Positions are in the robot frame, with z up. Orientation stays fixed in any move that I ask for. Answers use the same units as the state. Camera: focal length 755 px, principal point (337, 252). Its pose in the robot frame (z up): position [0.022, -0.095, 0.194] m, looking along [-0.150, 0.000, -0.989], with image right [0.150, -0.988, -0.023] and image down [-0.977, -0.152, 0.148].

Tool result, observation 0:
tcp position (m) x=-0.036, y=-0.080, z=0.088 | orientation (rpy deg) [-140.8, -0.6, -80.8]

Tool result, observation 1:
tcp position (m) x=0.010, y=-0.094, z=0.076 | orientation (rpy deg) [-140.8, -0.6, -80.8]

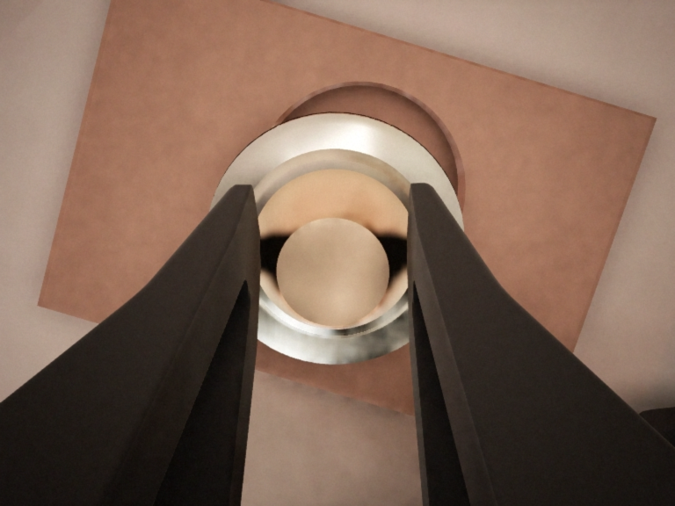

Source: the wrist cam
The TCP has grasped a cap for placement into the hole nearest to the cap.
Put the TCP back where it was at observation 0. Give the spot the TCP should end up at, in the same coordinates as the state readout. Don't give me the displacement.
x=-0.036, y=-0.080, z=0.088

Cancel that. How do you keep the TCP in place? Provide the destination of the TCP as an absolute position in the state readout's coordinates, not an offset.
x=0.010, y=-0.094, z=0.076

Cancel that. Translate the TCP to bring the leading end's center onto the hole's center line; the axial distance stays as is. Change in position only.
x=0.007, y=-0.003, z=0.000
